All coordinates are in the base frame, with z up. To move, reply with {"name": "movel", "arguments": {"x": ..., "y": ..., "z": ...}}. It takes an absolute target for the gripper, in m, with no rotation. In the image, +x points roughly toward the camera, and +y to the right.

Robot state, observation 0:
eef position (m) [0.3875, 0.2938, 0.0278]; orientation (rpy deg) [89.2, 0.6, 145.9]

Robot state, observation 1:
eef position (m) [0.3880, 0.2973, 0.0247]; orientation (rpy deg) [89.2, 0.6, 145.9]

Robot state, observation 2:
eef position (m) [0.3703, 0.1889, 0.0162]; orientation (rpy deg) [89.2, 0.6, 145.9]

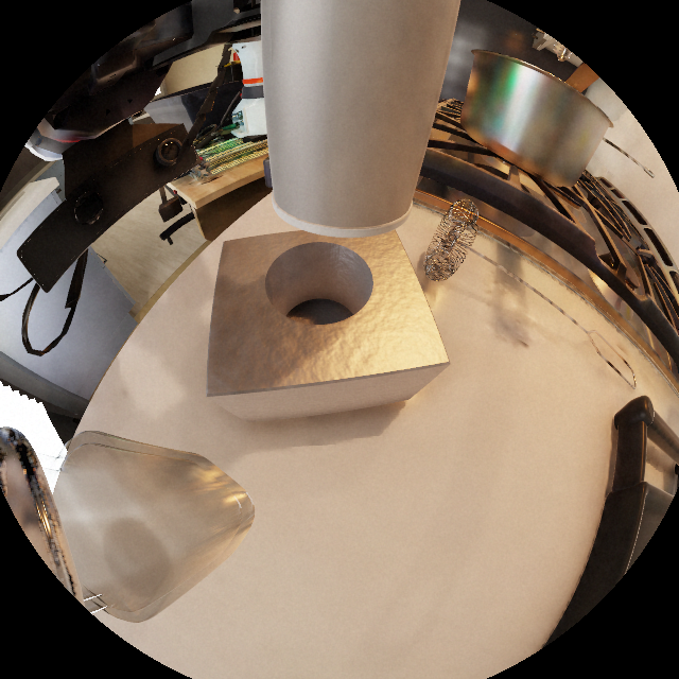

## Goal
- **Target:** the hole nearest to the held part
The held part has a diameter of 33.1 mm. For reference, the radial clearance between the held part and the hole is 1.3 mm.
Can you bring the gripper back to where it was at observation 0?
{"name": "movel", "arguments": {"x": 0.3875, "y": 0.2938, "z": 0.0278}}

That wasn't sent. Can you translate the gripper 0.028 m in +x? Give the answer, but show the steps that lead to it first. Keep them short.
Now at [0.3703, 0.1889, 0.0162]
Move by [0.0280, 0.0000, 0.0000]
x: 0.3703 + 0.0280 = 0.3983
y: 0.1889 + 0.0000 = 0.1889
z: 0.0162 + 0.0000 = 0.0162
So: {"name": "movel", "arguments": {"x": 0.3983, "y": 0.1889, "z": 0.0162}}
